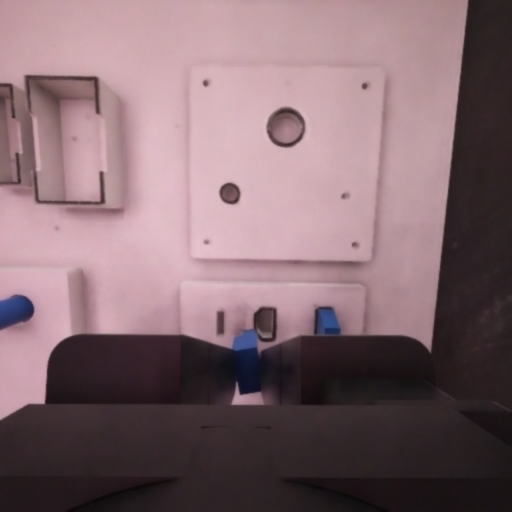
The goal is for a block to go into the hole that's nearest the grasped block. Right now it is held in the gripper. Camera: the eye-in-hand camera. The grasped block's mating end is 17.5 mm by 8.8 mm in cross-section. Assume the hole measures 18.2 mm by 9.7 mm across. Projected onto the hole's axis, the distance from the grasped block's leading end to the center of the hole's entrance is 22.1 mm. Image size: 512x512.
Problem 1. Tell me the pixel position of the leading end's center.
[250, 345]
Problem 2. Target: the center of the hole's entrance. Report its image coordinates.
[265, 324]
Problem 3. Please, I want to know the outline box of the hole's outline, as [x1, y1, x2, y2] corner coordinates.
[257, 310, 272, 337]
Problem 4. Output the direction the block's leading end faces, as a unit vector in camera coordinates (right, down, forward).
[0.00, -0.10, 1.00]
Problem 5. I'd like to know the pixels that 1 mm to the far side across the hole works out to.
1.5
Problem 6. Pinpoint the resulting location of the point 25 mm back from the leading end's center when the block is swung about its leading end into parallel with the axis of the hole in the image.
[248, 372]
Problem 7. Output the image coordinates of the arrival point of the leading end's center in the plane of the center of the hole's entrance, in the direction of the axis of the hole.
[250, 328]
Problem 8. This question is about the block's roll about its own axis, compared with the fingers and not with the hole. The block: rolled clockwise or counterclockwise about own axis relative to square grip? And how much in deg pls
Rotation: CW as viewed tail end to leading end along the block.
counterclockwise, 11 degrees
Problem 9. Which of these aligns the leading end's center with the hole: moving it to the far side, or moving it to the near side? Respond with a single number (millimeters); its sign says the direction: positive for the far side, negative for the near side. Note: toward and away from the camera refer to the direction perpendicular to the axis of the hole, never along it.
-2.8
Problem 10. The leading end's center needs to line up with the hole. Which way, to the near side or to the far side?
near side
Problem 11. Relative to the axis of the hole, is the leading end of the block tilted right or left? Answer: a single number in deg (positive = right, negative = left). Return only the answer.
0
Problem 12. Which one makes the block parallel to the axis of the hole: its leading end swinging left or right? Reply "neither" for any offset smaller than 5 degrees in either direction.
neither
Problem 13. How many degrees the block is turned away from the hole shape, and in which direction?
11° counterclockwise
